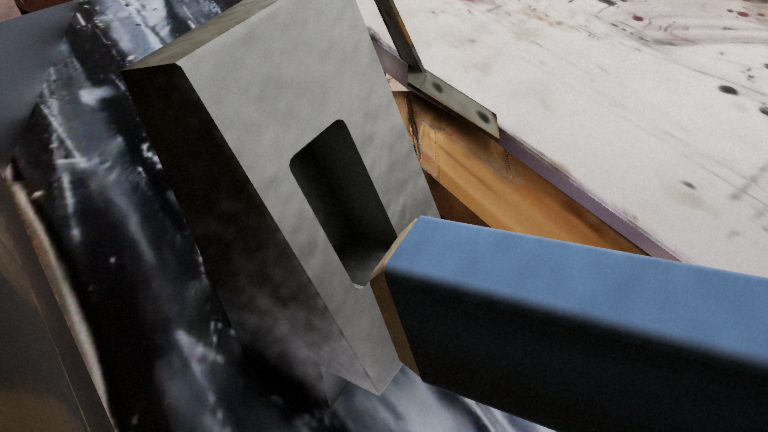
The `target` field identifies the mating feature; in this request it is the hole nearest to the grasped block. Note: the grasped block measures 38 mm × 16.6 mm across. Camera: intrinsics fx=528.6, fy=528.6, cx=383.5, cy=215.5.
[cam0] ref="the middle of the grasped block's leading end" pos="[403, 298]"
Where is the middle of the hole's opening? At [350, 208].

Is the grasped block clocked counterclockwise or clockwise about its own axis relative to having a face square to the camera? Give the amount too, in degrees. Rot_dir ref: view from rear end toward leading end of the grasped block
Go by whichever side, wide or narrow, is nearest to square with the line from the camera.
Clockwise, 34.4°

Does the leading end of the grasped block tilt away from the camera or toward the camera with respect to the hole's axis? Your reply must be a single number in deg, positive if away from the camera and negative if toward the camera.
-10.9

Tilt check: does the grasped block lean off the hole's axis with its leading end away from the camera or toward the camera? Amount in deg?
Toward, 10.9°

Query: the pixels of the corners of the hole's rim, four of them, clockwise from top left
[285, 161], [341, 115], [401, 244], [358, 293]

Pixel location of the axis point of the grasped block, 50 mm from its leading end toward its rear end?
[660, 370]

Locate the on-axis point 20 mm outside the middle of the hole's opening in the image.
[413, 219]

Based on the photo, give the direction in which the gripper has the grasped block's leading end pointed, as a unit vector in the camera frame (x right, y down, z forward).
[-0.84, -0.16, 0.53]

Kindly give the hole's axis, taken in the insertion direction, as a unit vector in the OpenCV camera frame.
[-0.72, -0.13, 0.68]

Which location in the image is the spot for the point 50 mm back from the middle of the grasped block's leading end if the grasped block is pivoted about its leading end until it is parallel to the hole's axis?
[649, 375]

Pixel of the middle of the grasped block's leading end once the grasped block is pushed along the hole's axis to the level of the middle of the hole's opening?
[341, 278]

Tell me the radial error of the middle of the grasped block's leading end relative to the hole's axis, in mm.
17 mm
